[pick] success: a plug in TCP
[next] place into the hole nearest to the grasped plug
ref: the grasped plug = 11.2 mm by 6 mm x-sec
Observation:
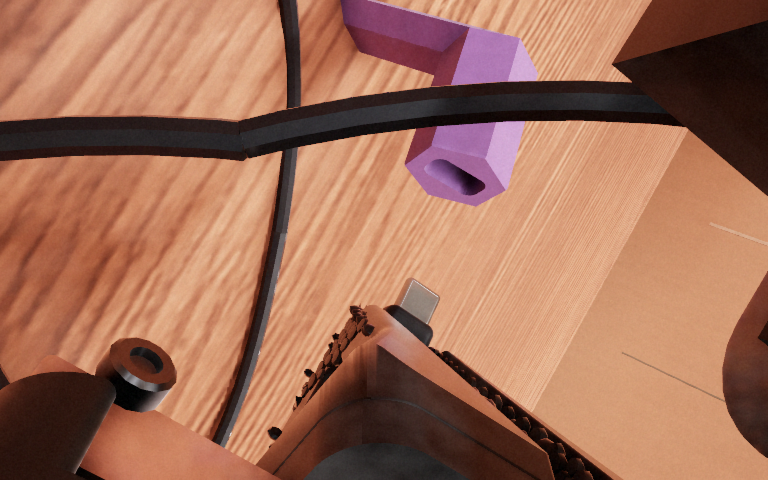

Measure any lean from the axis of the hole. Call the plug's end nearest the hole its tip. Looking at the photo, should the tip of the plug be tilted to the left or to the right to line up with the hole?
To the left.
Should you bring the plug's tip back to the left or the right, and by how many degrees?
The left, 8.1°
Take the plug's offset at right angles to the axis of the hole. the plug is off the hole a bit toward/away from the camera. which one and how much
away, 2 mm
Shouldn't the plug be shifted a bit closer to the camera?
Yes
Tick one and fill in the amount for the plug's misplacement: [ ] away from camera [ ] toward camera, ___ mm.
Away from camera, 2 mm
